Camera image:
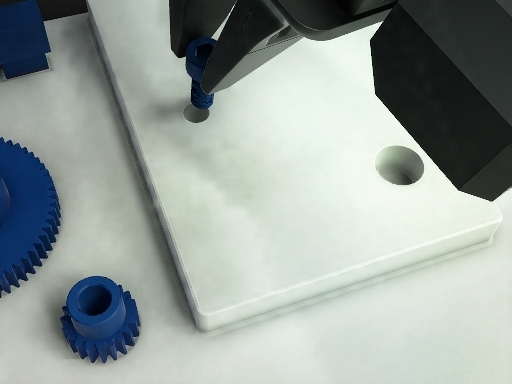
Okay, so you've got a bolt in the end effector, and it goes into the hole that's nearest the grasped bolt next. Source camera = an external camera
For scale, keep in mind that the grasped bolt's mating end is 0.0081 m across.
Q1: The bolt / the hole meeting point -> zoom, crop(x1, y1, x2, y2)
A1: crop(140, 20, 270, 150)
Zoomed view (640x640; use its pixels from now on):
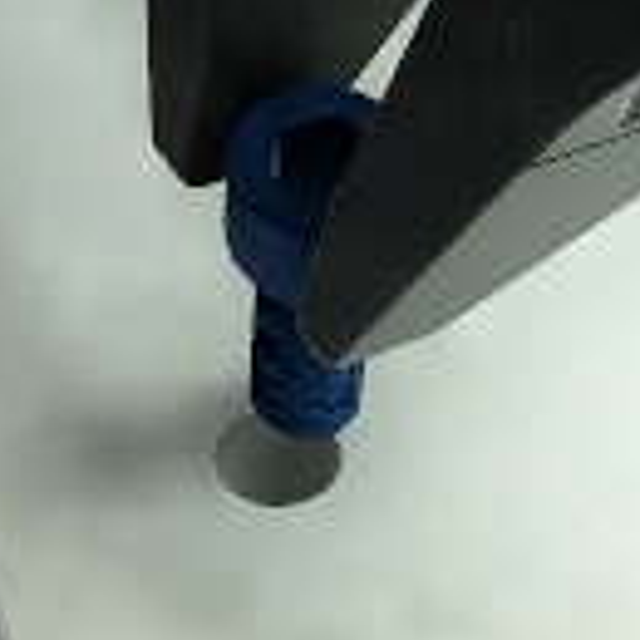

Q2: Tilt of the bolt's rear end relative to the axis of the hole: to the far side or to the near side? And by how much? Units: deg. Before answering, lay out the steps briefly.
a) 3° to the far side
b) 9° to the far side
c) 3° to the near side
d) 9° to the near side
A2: If it were straight, the bolt would be seen about 41° from end-on
It's seen about 32° from end-on
Its rear end leans 41 - 32 = 9° to the near side, so its bottom points to the far side
Answer: d

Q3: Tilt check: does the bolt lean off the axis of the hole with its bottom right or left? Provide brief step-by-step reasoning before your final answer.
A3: Bottom at (305, 394)
20 mm back along its center line: (318, 235)
If it were straight, that would be at (300, 196)
The difference has a component of 17.0 px right
At about 14.97 px/mm, that's 17.0 / 14.97 = 1.1 mm
Its rear end leans asin(1.1 / 20) = 3° that way, so its bottom points left
Answer: Left

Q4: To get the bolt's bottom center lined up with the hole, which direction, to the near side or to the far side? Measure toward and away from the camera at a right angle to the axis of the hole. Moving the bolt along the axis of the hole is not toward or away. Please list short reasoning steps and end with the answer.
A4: Bottom at (305, 394), hole at (277, 456)
Gap along the axis ≈ 2.5 mm
Pushed straight in, it lands at (305, 417)
Its miss has a component of 38.2 px to the far side
Scale that way ≈ 10.57 px/mm
Offset = 38.2 / 10.57 = 3.6 mm
Answer: Near side

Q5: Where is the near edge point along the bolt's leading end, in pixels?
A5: (306, 444)

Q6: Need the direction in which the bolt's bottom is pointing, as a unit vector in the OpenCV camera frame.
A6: [-0.11, 0.42, 0.90]
